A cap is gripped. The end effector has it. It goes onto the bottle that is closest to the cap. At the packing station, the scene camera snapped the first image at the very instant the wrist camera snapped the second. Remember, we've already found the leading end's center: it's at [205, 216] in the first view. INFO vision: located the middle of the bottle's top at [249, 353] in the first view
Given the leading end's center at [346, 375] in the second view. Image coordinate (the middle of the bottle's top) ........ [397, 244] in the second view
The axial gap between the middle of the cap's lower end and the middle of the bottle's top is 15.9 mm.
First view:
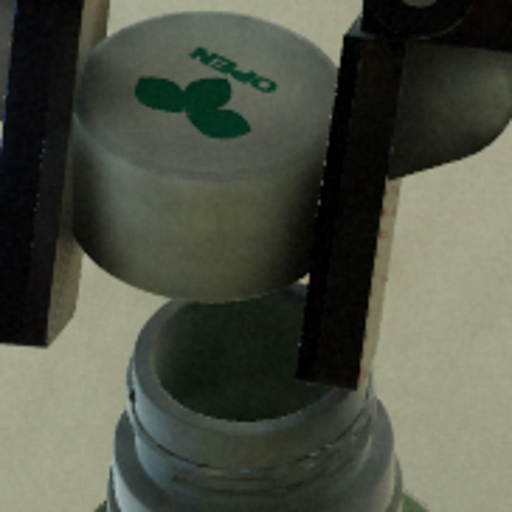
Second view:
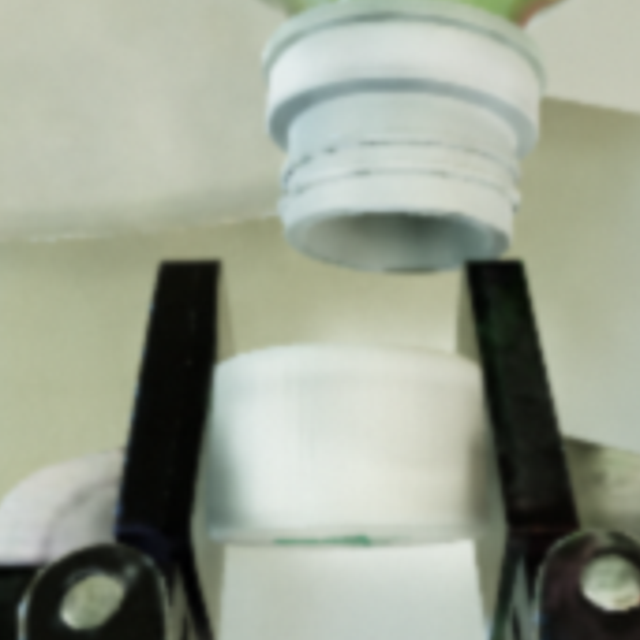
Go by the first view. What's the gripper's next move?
Swing the cap's rear end 4° left, pivoting on its leading end. Move the cap 4.0 mm right and 4.7 mm closer to the camera. Then push it straight on.
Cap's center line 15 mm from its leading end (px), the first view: [209, 107]
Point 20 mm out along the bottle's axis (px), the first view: [242, 215]
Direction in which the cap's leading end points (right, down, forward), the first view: [-0.02, 0.78, 0.63]
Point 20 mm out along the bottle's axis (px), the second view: [389, 420]
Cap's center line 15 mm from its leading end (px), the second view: [348, 517]
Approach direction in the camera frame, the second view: [0.05, -0.98, 0.19]
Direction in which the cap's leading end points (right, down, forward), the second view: [-0.02, -0.97, 0.23]
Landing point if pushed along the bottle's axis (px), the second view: [354, 231]
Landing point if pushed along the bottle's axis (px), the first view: [211, 325]
